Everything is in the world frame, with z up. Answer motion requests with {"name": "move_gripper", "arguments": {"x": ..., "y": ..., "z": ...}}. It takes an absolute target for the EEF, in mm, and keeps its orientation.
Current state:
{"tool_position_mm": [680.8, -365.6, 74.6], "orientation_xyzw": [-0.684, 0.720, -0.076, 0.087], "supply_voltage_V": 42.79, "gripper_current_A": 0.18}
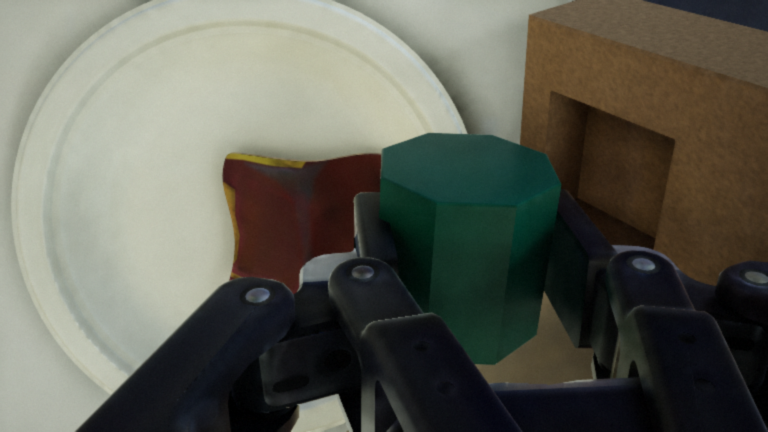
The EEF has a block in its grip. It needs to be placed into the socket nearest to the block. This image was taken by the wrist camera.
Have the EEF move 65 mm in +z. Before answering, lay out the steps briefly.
Now at [680.8, -365.6, 74.6]
Move by [0.0, 0.0, 65.0]
x: 680.8 + 0.0 = 680.8
y: -365.6 + 0.0 = -365.6
z: 74.6 + 65.0 = 139.6
=> {"name": "move_gripper", "arguments": {"x": 680.8, "y": -365.6, "z": 139.6}}
